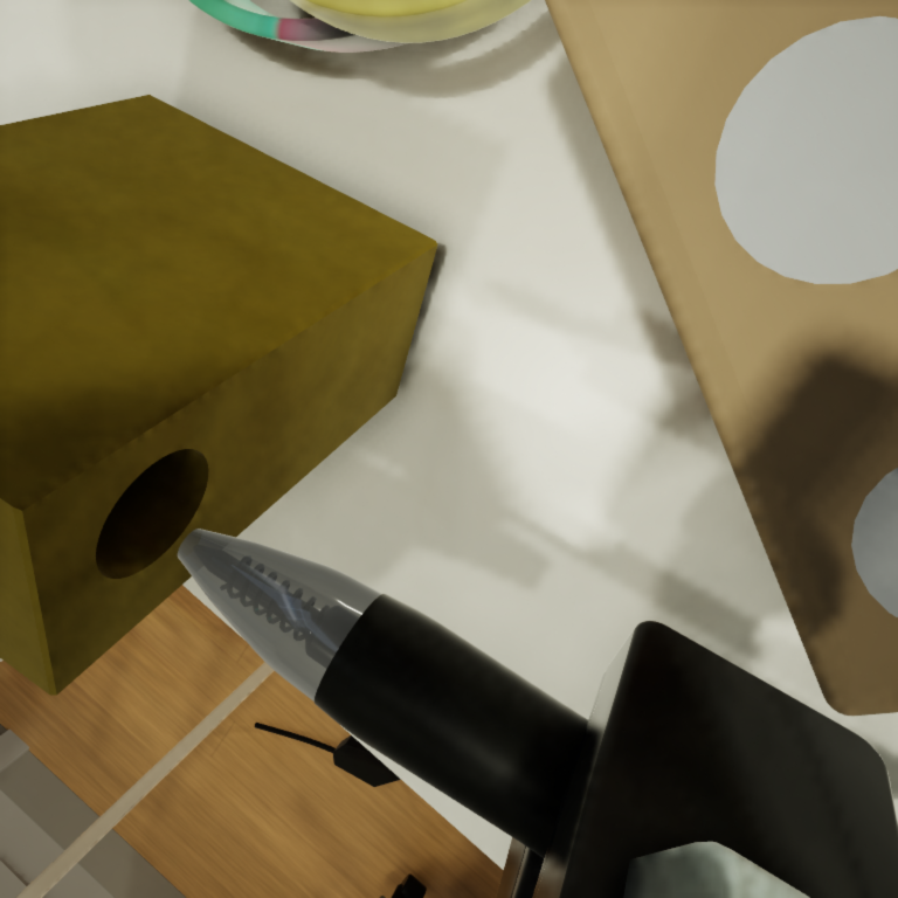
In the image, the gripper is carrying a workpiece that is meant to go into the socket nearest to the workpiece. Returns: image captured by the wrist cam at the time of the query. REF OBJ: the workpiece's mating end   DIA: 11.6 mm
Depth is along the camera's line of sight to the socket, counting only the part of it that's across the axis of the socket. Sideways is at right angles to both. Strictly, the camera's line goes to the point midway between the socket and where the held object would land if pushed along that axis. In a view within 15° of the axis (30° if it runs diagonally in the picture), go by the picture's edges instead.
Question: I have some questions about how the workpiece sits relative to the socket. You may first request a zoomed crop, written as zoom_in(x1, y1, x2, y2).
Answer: zoom_in(30, 330, 590, 890)
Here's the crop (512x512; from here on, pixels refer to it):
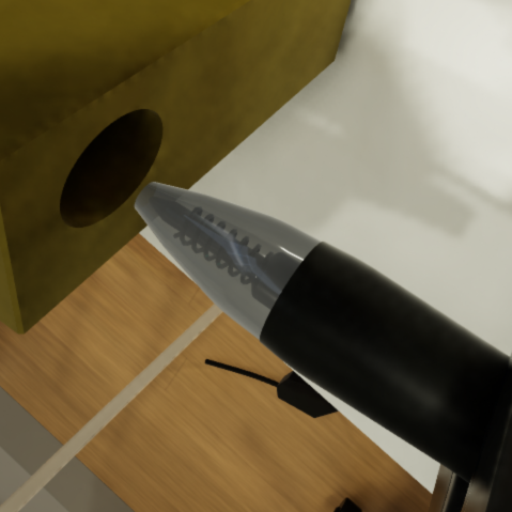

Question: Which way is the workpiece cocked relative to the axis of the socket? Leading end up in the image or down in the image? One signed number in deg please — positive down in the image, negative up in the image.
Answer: 1
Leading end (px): [145, 195]
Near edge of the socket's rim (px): [85, 148]
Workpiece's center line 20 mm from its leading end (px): [312, 303]
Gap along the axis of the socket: 3.4 mm
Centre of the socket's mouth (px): [115, 168]

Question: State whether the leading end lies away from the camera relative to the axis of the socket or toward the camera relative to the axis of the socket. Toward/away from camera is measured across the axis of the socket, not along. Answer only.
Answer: Away
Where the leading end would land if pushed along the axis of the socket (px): [119, 178]
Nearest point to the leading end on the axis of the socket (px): [141, 186]

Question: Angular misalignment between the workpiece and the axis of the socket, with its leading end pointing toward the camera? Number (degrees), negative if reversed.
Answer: 1
